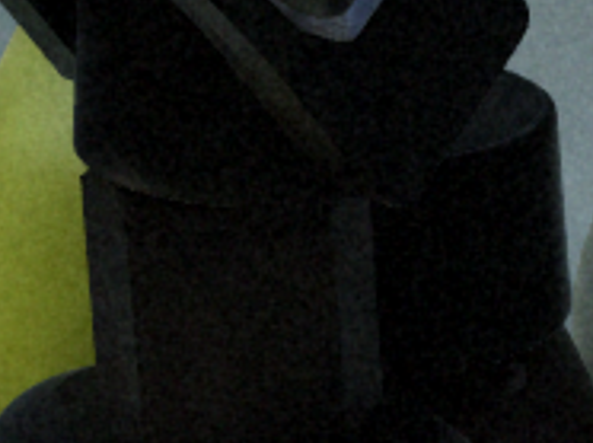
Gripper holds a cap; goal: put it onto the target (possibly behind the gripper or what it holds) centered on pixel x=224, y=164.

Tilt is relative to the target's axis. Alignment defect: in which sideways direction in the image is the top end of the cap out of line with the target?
Right
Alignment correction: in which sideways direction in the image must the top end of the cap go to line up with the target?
Left
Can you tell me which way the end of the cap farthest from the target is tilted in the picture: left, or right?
Right
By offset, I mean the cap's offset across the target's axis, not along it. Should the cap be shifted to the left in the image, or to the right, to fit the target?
It should be shifted to the left.
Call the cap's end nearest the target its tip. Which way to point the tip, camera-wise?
Toward the camera.
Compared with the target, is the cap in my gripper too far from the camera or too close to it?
It's too close to the camera.
